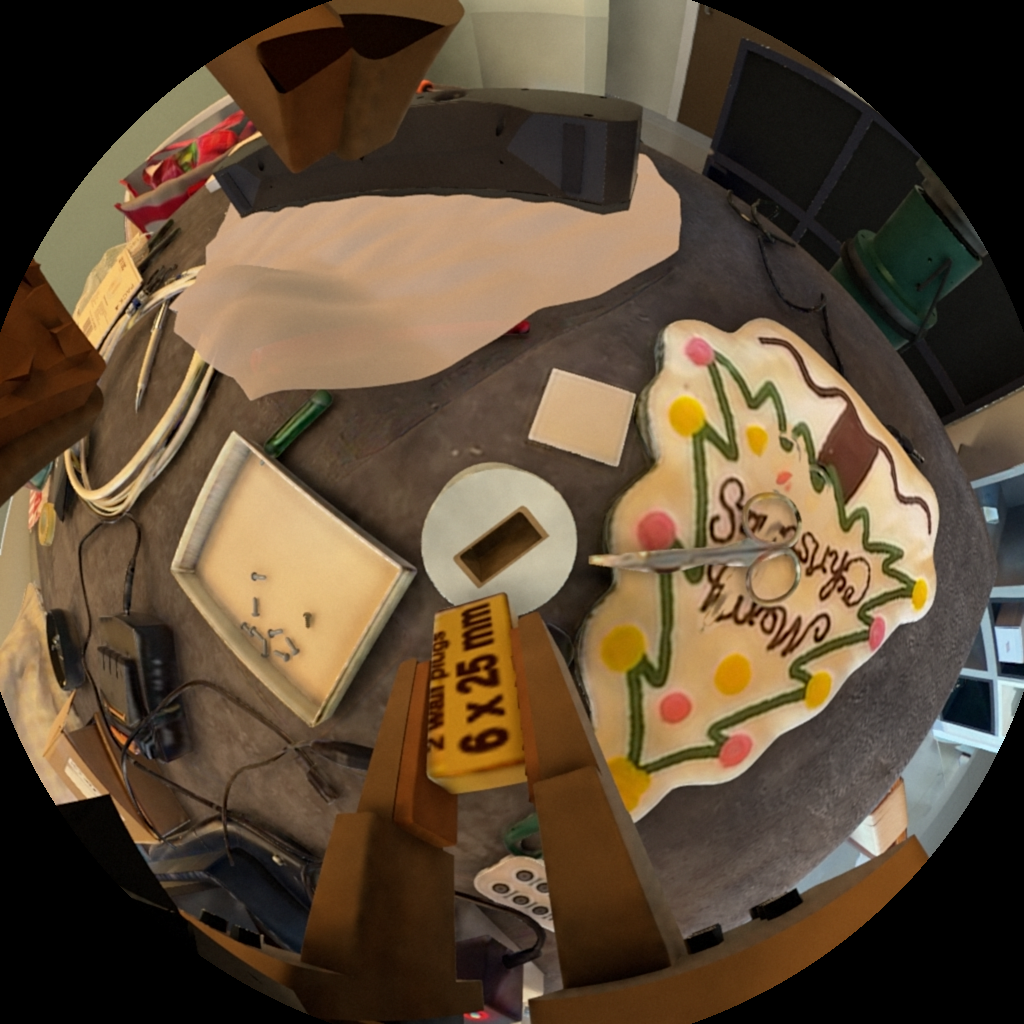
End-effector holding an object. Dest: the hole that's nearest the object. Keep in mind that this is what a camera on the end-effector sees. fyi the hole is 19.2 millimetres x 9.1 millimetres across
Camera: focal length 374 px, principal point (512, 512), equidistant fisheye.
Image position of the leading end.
(475, 611)
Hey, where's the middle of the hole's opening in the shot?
(500, 547)
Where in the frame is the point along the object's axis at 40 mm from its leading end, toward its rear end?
(483, 772)
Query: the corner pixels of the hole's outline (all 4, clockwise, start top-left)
(458, 556), (521, 508), (542, 537), (481, 583)
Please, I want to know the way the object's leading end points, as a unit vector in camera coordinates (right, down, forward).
[-0.10, -0.42, 0.90]
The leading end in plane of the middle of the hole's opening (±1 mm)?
No
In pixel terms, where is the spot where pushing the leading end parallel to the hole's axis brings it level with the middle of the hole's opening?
(474, 595)
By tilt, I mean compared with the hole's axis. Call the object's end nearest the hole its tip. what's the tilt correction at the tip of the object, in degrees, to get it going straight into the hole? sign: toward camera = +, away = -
-15°
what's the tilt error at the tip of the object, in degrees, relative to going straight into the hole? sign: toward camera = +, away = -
+15°
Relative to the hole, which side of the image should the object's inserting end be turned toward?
Left
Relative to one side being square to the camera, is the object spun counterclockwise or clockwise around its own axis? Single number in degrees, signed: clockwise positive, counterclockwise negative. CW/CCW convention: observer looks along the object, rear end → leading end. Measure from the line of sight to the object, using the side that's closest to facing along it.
-19
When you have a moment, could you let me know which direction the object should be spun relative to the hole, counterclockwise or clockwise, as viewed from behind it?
Counterclockwise
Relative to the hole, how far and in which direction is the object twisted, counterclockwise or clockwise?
It's twisted 18° clockwise.
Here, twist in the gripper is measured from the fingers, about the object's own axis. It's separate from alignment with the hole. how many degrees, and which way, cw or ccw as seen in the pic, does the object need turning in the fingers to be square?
7° ccw
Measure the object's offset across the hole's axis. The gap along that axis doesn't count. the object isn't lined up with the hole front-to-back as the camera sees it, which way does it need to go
forward, toward the camera
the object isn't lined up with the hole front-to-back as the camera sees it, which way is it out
back, away from the camera
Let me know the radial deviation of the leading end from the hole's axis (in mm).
14 mm
